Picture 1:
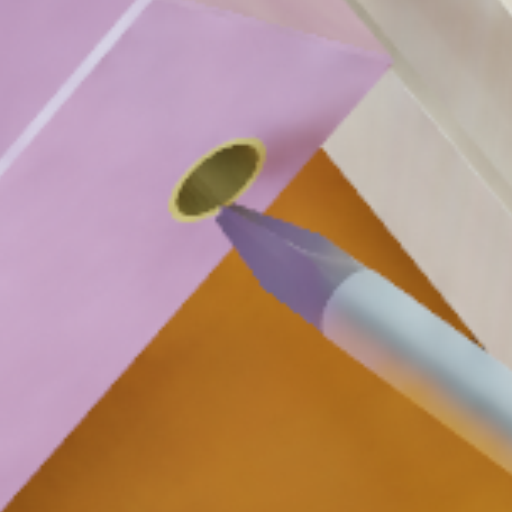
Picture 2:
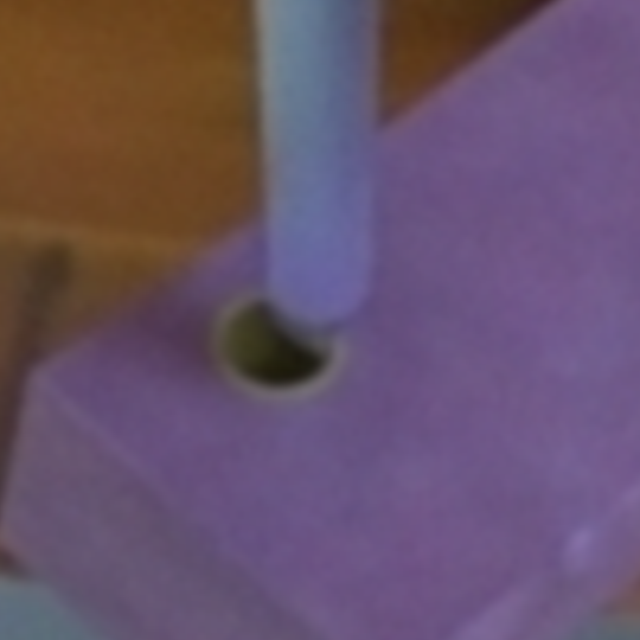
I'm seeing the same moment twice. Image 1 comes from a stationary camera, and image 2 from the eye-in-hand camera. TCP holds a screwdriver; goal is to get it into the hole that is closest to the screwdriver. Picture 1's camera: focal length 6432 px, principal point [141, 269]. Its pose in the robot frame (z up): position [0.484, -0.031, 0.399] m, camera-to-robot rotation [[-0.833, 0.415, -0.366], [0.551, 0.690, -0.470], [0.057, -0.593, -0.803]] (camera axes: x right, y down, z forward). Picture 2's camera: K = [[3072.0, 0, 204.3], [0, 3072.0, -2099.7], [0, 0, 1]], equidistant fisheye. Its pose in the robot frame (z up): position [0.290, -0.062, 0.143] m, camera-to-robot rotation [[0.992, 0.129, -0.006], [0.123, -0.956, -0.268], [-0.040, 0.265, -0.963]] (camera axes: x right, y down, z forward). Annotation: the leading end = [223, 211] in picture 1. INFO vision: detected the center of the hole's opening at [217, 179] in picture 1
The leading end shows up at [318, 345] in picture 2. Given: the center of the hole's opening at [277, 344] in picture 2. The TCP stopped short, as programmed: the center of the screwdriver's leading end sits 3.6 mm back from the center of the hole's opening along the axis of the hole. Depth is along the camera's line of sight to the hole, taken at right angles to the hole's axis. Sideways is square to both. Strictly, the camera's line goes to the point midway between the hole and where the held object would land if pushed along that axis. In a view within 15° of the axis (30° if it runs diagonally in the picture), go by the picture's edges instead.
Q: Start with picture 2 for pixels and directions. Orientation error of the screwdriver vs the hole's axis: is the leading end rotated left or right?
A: right
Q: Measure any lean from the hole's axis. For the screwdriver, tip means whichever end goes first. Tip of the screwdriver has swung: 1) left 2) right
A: 2
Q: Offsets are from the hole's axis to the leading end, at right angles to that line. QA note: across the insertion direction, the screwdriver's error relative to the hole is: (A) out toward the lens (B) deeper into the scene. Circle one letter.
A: A
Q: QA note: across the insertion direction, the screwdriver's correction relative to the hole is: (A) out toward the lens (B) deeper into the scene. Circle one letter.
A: B
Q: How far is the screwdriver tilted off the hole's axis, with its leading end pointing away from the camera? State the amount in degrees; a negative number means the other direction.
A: 13
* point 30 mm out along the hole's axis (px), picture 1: [463, 482]
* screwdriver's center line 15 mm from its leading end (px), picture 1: [371, 319]
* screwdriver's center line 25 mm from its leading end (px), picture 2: [319, 215]
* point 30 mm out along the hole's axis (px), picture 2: [353, 103]
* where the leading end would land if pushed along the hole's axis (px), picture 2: [310, 370]
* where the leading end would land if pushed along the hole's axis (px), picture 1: [194, 175]
